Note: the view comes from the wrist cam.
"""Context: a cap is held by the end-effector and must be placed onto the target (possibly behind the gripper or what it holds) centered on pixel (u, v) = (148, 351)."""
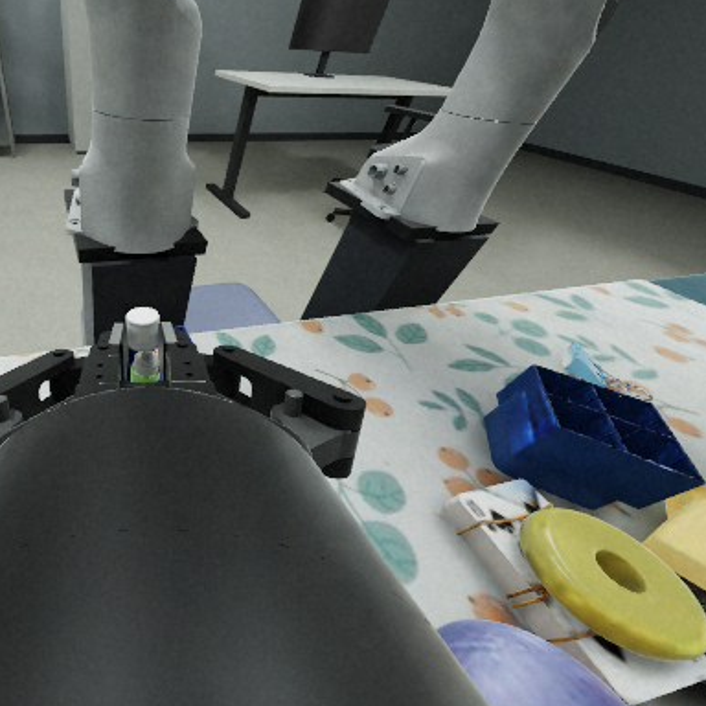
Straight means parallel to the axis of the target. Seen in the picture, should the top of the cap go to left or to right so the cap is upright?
right
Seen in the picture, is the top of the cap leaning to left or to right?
left
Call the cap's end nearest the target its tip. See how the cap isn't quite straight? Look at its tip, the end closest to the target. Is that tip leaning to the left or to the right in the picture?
Right
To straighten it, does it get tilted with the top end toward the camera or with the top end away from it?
Top toward
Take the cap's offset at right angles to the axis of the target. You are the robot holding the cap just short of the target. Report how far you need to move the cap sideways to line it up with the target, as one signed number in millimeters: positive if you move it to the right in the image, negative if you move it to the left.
+3.3 mm
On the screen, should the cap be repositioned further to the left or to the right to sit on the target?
It should be repositioned further to the right.
